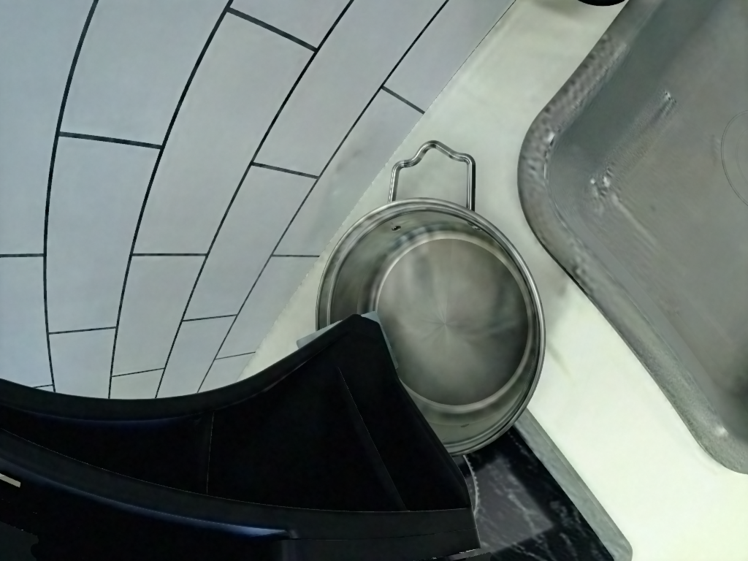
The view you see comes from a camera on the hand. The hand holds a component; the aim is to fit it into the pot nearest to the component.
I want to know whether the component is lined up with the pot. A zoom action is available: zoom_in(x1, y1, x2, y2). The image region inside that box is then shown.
zoom_in(240, 130, 650, 540)
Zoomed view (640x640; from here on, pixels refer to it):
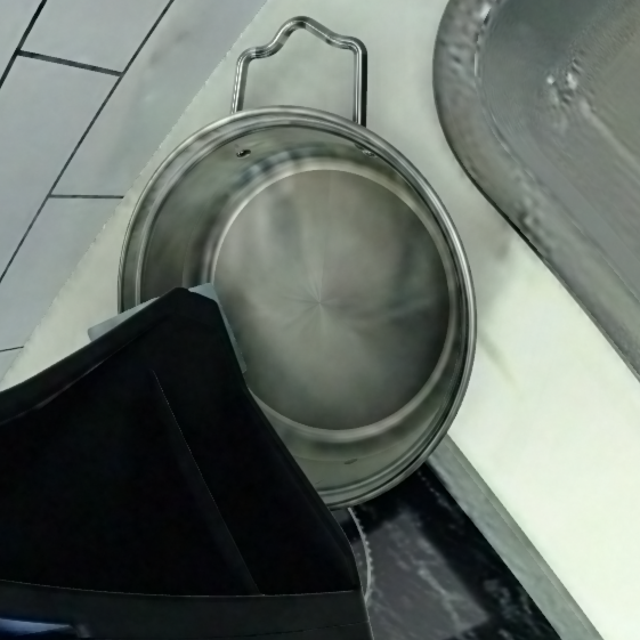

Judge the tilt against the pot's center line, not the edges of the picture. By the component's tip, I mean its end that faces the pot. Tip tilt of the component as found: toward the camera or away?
As found, the tip is tilted 2° away from the camera.

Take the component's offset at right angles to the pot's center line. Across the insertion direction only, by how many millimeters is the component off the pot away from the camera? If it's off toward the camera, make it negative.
+20 mm

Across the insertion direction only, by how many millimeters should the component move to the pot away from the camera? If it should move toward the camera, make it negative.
-20 mm

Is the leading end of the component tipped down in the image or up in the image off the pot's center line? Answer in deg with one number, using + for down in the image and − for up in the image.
-5

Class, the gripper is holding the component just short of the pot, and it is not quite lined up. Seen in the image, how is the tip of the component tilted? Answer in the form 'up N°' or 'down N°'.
up 5°

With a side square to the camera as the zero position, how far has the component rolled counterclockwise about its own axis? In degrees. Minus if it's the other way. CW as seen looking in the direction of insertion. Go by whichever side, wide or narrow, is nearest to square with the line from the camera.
-1
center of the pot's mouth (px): (263, 318)
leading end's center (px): (195, 339)
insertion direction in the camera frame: [0.61, -0.04, 0.79]
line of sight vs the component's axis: 39°
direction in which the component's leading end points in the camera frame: [0.56, -0.10, 0.82]
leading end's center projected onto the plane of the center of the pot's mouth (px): (200, 338)
